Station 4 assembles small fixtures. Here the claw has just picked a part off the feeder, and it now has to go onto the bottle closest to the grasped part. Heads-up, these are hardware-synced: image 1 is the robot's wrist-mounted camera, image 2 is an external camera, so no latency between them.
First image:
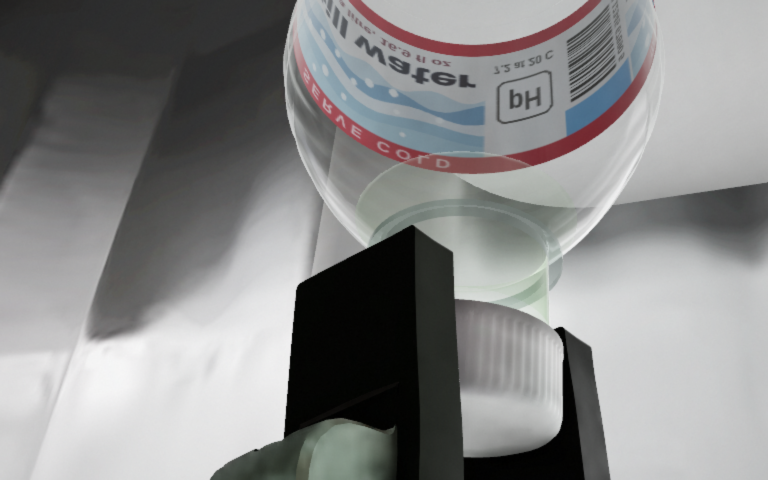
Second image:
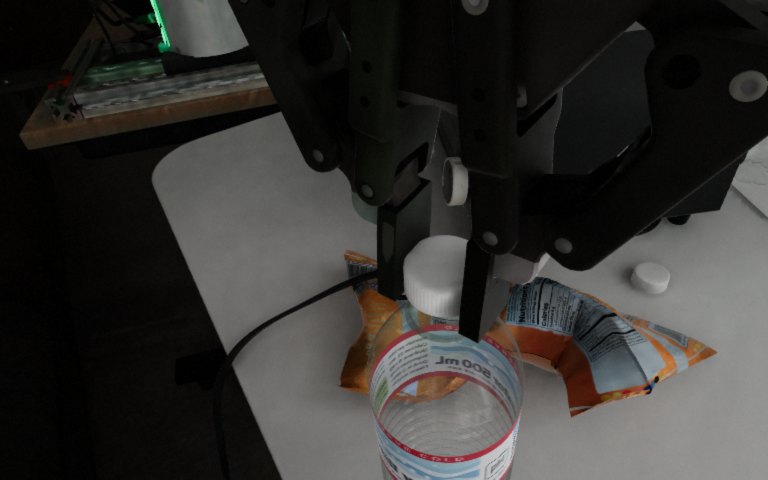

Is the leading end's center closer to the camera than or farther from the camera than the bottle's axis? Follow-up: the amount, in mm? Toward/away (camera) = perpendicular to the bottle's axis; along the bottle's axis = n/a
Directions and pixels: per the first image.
Farther, 0.4 mm

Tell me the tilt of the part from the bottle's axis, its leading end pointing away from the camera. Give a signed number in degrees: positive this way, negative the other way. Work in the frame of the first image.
-4

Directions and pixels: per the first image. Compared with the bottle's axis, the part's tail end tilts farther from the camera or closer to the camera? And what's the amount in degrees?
Farther, 4°
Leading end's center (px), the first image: [459, 346]
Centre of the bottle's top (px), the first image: [463, 268]
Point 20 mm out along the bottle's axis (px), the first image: [457, 396]
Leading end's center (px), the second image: [444, 284]
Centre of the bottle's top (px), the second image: [444, 308]
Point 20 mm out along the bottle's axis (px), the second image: [443, 267]
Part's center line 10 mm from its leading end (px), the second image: [444, 264]
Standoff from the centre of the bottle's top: 12.5 mm
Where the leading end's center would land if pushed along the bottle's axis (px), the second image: [444, 309]
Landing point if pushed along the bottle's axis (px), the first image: [462, 269]

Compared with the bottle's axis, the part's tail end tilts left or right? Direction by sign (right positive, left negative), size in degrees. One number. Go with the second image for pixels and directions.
+1

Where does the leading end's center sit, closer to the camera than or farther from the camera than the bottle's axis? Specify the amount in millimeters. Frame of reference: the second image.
Closer, 0.4 mm
